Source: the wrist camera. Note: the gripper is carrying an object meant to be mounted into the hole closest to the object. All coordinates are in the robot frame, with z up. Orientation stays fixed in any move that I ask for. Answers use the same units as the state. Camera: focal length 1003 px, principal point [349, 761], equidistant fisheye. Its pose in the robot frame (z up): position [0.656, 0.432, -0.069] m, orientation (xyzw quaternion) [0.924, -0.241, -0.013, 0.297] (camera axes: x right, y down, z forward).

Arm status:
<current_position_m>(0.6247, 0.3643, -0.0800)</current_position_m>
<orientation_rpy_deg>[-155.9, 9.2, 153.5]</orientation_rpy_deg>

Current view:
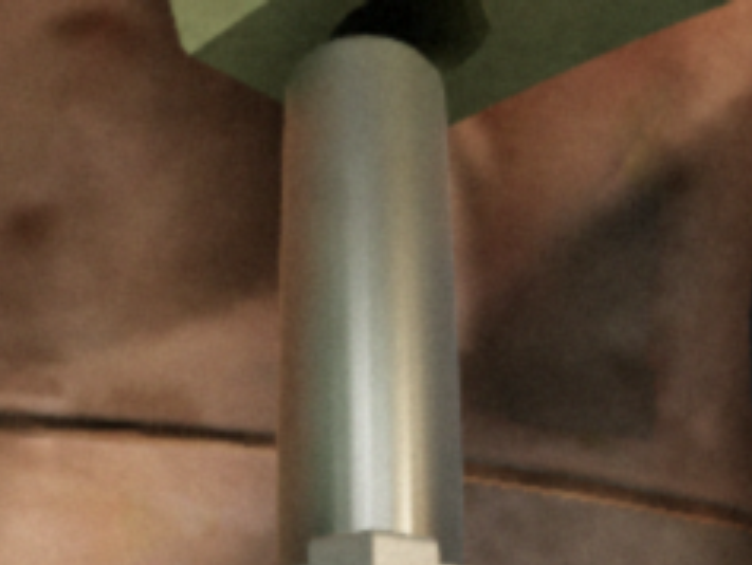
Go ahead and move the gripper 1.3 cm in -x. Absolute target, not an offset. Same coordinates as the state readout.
(0.6117, 0.3643, -0.0800)
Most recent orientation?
[-155.9, 9.2, 153.5]
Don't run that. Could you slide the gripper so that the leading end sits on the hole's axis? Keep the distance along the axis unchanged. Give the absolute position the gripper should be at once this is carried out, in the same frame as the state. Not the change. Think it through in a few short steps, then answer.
Now at (0.6247, 0.3643, -0.0800)
Move by (0.0029, -0.0011, -0.0006)
x: 0.6247 + 0.0029 = 0.6276
y: 0.3643 - 0.0011 = 0.3632
z: -0.0800 - 0.0006 = -0.0806
=> (0.6276, 0.3632, -0.0806)
